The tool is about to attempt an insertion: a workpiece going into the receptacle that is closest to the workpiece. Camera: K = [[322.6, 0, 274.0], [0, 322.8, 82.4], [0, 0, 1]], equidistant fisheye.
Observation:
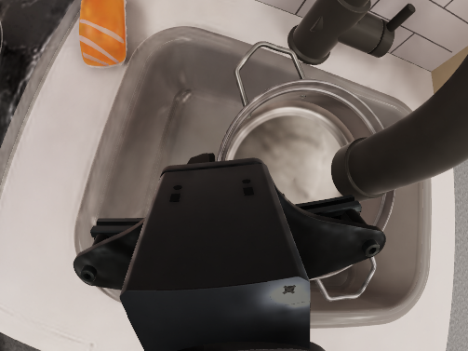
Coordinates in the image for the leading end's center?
[293, 179]
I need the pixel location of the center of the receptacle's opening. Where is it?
[297, 183]
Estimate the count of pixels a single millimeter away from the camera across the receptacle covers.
1.4
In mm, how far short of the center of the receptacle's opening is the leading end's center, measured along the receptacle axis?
18.5 mm
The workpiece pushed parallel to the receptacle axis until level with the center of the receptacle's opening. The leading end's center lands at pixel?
[280, 184]
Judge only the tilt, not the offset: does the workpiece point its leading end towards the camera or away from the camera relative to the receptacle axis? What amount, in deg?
away, 4 degrees
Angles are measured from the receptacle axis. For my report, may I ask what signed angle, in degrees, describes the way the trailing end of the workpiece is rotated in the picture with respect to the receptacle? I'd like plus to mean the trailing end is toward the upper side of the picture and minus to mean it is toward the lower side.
-11°
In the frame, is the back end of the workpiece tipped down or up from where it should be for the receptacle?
down
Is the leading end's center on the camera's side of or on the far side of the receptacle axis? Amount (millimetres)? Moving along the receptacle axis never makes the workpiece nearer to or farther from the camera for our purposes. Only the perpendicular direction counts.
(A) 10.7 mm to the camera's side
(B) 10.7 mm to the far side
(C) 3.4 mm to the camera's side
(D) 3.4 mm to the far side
A
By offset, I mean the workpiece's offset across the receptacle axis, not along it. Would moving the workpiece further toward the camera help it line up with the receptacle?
No
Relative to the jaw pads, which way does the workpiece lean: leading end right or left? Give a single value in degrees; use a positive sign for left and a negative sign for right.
+13
